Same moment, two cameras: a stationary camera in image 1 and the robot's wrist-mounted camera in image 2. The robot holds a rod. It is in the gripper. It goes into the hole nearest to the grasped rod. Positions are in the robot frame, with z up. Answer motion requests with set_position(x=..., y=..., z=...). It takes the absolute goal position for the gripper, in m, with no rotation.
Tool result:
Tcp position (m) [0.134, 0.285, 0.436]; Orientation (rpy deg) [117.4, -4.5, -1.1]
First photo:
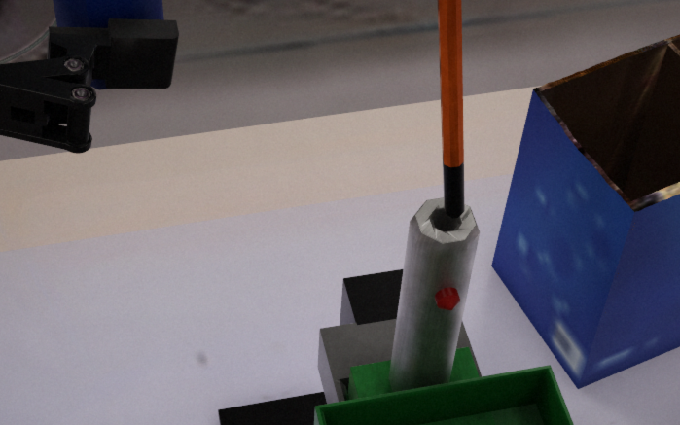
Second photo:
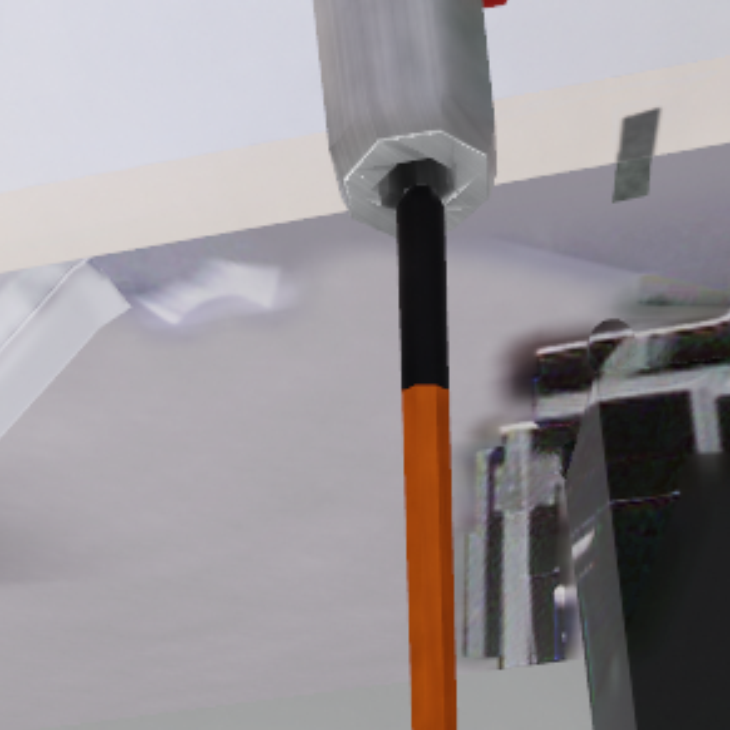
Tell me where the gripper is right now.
[0.134, 0.285, 0.436]

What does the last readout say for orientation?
[117.4, -4.5, -1.1]
